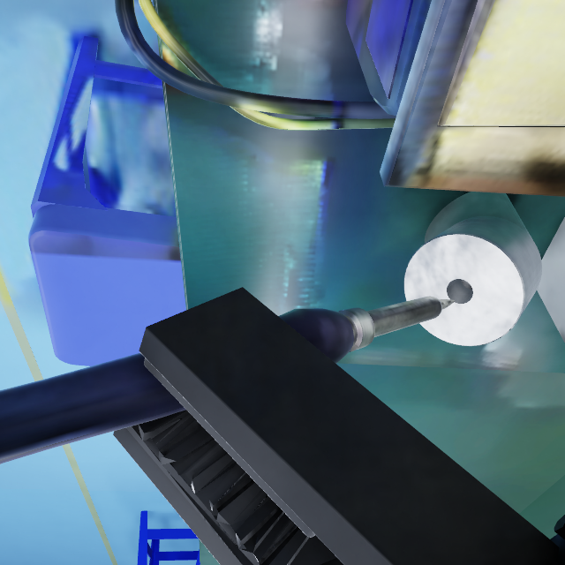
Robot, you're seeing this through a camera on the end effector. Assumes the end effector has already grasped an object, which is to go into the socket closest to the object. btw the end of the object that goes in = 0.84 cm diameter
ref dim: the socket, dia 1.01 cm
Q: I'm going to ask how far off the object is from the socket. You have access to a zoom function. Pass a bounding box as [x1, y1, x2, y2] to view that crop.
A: [400, 260, 500, 360]
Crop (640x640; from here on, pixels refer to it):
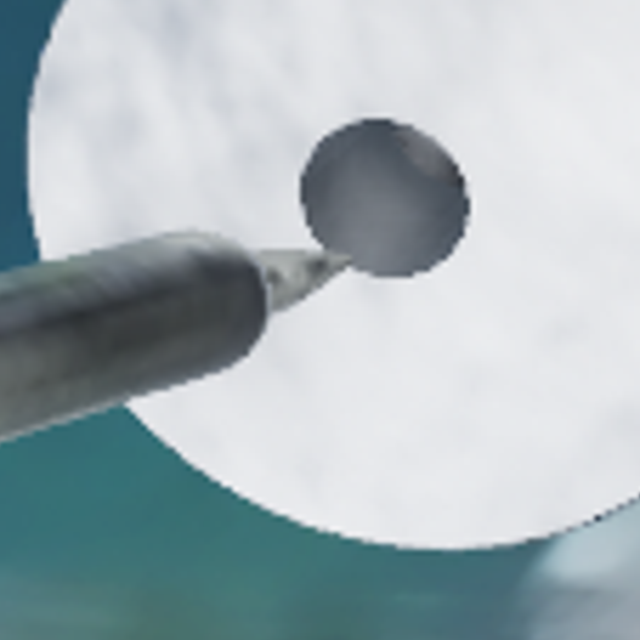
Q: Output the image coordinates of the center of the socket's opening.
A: (383, 199)
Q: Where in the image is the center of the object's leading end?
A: (344, 261)
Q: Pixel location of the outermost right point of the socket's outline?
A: (470, 217)
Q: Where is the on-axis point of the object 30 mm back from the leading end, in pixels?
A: (70, 336)
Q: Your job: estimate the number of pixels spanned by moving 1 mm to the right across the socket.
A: 17.1
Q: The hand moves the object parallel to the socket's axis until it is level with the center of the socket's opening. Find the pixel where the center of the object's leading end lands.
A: (352, 253)
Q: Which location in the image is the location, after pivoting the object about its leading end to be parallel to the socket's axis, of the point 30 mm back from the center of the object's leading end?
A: (170, 435)
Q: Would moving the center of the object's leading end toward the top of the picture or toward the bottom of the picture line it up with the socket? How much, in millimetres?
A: up, 3.9 mm
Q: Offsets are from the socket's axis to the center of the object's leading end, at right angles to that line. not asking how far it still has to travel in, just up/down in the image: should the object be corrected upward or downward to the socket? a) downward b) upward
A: b
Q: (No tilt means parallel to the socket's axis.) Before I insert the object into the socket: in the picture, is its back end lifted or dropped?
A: Lifted
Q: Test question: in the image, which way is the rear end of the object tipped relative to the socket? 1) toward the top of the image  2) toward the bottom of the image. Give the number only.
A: 1
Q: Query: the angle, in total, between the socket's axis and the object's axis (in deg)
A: 14°
